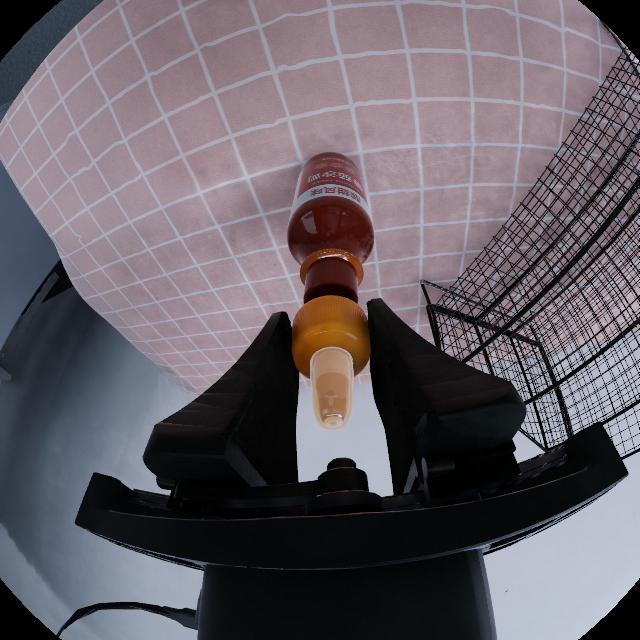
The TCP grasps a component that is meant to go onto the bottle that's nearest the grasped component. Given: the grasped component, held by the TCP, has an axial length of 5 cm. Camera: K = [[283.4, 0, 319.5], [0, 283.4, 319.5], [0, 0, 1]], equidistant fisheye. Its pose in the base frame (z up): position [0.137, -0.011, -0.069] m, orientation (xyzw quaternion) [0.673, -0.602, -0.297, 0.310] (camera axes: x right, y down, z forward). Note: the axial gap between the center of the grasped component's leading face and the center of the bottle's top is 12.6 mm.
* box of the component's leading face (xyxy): [292, 294, 367, 355]
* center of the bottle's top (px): [330, 301]
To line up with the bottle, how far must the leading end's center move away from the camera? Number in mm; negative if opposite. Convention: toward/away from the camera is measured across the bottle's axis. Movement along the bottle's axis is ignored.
-2.5
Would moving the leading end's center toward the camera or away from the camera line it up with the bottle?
toward
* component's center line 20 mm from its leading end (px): [332, 359]
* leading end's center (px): [330, 327]
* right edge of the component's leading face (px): [367, 326]
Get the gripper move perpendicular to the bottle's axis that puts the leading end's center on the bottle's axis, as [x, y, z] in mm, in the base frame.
[2.5, 0.2, 0.0]
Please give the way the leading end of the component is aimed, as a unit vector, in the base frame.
[-0.29, 0.01, -0.96]
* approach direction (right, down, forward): [0.03, -0.77, 0.63]
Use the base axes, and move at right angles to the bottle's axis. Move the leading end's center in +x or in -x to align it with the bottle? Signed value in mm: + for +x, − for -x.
2.5
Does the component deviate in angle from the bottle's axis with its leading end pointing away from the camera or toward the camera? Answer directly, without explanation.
away
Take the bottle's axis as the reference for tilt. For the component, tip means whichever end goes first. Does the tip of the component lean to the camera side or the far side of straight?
It leans to the far side, by 16°.
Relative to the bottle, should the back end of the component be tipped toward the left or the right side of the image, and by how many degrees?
Toward the left side, 3 degrees
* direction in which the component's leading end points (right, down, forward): [-0.01, -0.56, 0.83]
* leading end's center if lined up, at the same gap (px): [330, 324]
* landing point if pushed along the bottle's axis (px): [330, 305]
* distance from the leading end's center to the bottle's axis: 2.5 mm
